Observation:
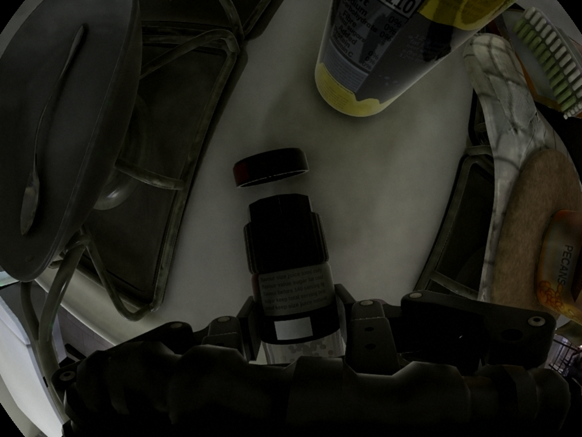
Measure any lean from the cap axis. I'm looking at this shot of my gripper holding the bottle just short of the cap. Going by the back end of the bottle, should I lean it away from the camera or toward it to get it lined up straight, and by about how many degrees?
Away from the camera, 19°
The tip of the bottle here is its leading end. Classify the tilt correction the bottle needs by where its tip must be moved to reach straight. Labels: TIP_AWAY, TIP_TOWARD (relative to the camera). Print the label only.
TIP_TOWARD
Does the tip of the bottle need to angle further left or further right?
Further left
